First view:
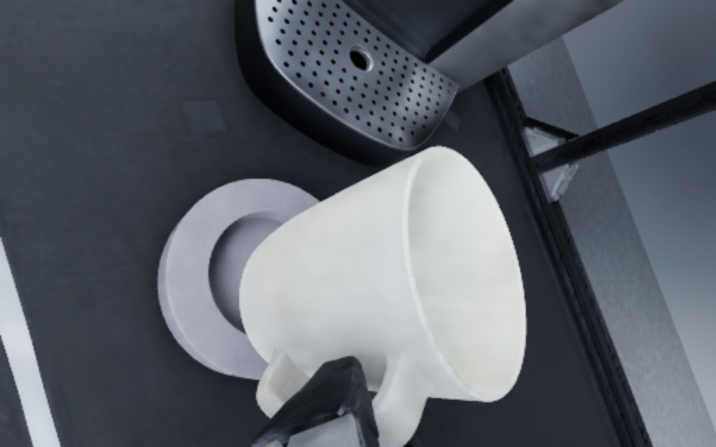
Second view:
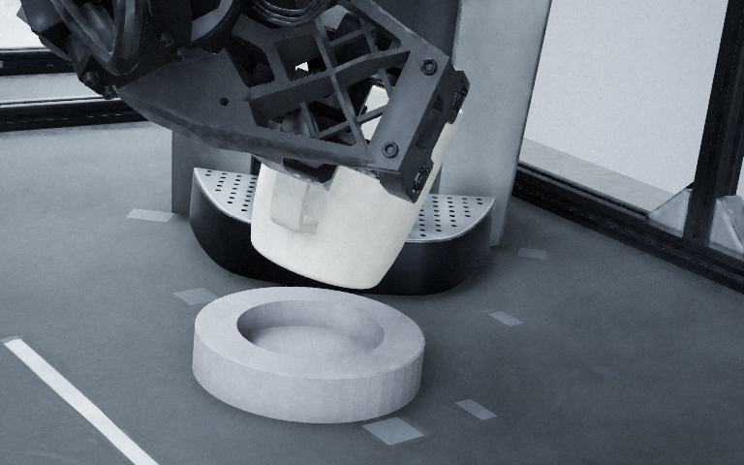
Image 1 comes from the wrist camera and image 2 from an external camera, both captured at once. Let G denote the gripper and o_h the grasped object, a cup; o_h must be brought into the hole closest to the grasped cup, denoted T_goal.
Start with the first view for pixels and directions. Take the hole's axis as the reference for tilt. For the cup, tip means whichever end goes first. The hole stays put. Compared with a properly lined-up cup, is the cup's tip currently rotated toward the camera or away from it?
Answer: The tip is rotated 15.1° toward the camera.
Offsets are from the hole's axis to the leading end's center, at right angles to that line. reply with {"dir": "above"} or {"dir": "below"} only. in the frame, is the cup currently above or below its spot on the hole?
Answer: {"dir": "below"}
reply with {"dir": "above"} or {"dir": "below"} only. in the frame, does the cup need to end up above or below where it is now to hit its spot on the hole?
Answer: {"dir": "above"}
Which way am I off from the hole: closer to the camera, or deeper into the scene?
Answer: Closer to the camera.
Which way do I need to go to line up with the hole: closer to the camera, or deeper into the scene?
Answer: Deeper into the scene.
